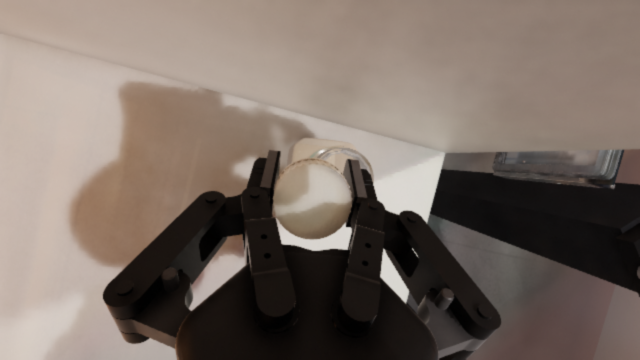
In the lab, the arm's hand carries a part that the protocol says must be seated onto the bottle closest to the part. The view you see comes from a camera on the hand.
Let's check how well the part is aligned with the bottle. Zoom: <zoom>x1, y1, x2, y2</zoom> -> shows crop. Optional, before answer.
<zoom>200, 80, 410, 290</zoom>
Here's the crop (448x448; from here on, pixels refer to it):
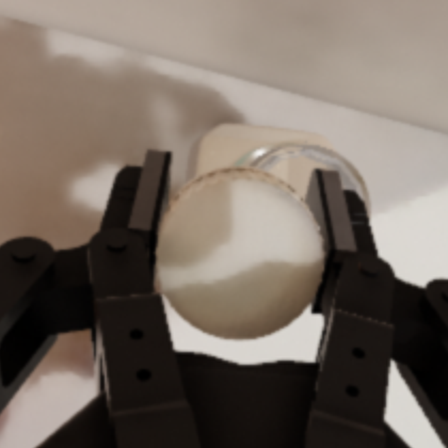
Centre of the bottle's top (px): [305, 212]
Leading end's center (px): [237, 243]
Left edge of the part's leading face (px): [158, 243]
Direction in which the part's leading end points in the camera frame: [-0.07, -0.18, 0.98]
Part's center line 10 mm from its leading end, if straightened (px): [241, 248]
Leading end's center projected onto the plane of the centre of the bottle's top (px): [232, 237]

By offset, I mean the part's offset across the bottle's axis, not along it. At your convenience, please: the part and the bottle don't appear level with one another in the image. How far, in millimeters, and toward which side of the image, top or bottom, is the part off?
Toward the bottom, 7 mm

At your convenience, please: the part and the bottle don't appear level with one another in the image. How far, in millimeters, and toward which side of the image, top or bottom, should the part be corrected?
Toward the top, 7 mm

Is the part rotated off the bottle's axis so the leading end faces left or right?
Right

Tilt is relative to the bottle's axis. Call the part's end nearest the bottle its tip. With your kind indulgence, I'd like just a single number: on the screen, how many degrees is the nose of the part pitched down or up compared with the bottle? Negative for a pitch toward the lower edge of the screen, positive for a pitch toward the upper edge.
+6°

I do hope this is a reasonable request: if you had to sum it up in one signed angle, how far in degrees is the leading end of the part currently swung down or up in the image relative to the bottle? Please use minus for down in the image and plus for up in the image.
+6°
